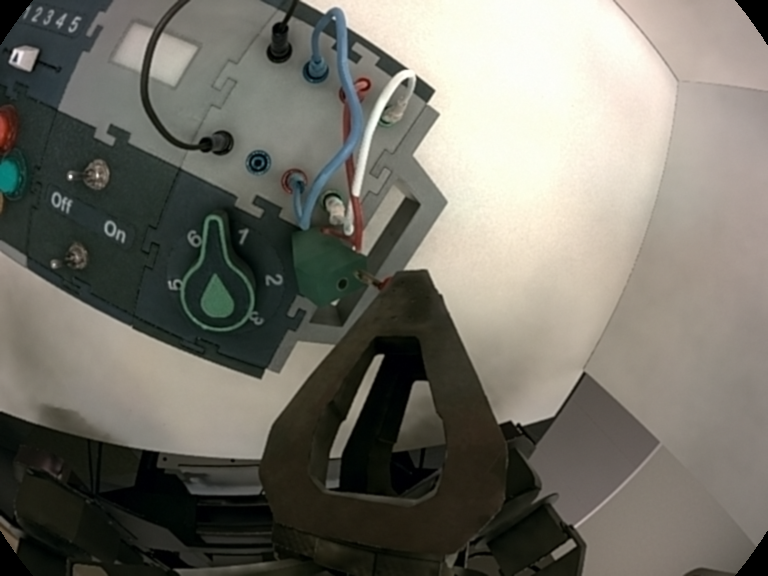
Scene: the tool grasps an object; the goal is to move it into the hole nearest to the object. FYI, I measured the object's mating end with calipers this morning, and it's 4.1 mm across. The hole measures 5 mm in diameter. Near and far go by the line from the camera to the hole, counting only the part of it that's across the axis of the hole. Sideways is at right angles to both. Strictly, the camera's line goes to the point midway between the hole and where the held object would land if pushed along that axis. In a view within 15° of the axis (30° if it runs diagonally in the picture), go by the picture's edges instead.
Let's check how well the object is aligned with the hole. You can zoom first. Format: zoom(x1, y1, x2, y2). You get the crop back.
zoom(300, 220, 400, 320)
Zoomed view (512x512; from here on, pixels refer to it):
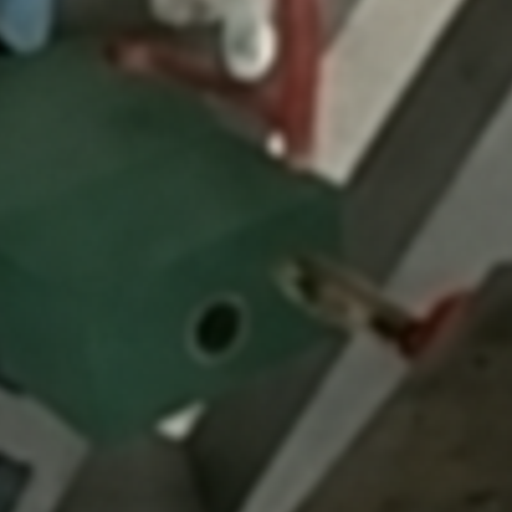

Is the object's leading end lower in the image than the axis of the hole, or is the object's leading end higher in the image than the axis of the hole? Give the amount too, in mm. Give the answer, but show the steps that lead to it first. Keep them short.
Leading end at (281, 264), hole at (218, 328)
Gap along the axis ≈ 2.2 mm
Pushed straight in, it lands at (264, 254)
Its miss has a component of 86.6 px toward the top of the picture
Scale that way ≈ 12.56 px/mm
Offset = 86.6 / 12.56 = 6.9 mm
Answer: Higher, 6.9 mm

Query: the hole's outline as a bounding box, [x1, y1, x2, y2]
[193, 299, 243, 357]

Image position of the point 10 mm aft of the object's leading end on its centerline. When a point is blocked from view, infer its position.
(367, 314)

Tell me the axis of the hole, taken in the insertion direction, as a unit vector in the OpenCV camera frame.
[-0.68, -0.38, 0.63]

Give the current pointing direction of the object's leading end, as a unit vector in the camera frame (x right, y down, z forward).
[-0.70, -0.41, 0.58]
